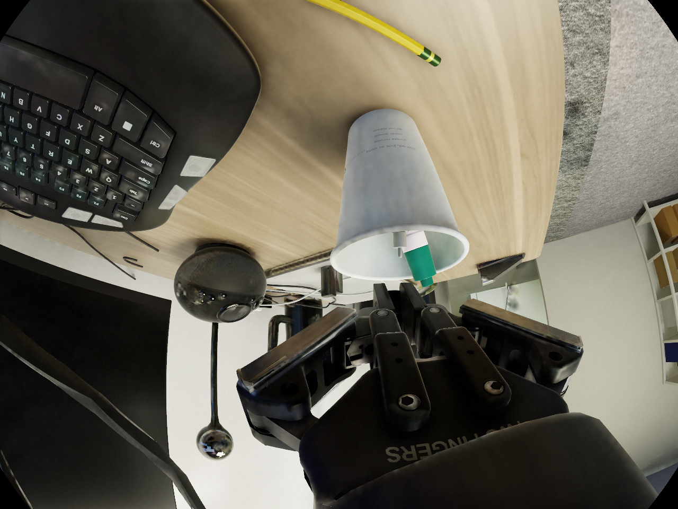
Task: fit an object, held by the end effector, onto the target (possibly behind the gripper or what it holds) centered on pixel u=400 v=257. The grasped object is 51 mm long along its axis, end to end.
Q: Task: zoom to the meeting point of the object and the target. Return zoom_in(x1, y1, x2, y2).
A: zoom_in(330, 240, 430, 340)
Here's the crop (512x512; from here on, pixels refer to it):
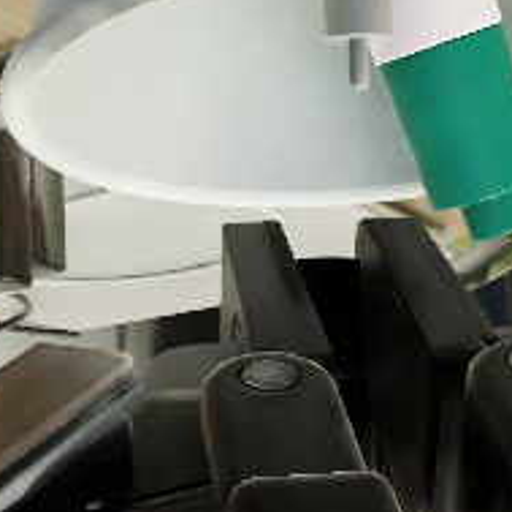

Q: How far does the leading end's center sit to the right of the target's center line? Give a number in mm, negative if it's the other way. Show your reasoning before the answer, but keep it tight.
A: Leading end at (314, 267), target at (360, 89)
Gap along the axis ≈ 23.0 mm
Pushed straight on, it lands at (297, 87)
Its miss has a component of 63.0 px left
Scale that way ≈ 7.9 px/mm
Offset = 63.0 / 7.9 = 8.0 mm
=> -8.0

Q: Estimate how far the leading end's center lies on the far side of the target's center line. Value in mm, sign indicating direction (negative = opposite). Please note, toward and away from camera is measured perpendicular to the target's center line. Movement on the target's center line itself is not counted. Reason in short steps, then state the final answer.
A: Leading end at (314, 267), target at (360, 89)
Gap along the axis ≈ 23.0 mm
Pushed straight on, it lands at (297, 87)
Its miss has a component of 8.9 px to the near side
Scale that way ≈ 2.76 px/mm
Offset = 8.9 / 2.76 = 3.2 mm
=> -3.2

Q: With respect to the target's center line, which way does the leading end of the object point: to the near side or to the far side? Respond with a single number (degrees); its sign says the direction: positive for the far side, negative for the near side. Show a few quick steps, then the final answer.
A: Leading end at (314, 267)
10 mm back along its center line: (319, 350)
If it were straight, that would be at (320, 349)
The difference has a component of 0.4 px to the far side
At about 1.45 px/mm, that's 0.4 / 1.45 = 0.3 mm
Its rear end leans asin(0.3 / 10) = 2° that way, so its leading end points to the near side
=> -2
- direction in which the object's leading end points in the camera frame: [-0.02, -0.94, 0.34]
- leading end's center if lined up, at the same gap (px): (379, 266)
